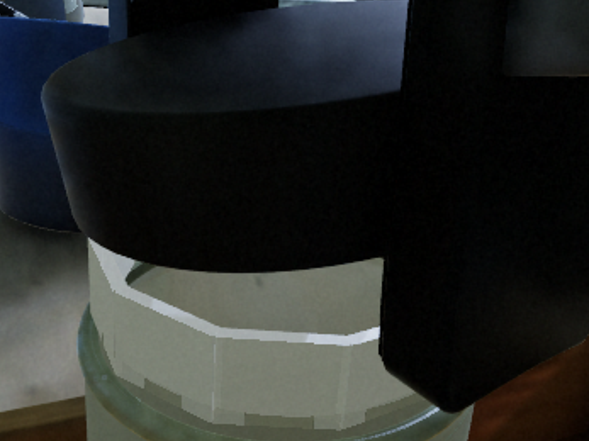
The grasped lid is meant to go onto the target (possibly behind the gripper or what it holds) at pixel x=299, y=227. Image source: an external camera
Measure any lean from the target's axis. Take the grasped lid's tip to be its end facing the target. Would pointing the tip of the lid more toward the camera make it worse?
No
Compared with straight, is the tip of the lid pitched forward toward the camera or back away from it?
The tip is pitched back away from the camera.
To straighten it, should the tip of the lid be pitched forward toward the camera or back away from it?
The tip should be pitched forward toward the camera.
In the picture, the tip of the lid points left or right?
right
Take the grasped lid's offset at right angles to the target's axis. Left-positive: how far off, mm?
-0.9 mm
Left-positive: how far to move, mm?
0.9 mm
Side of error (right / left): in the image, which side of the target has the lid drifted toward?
Right
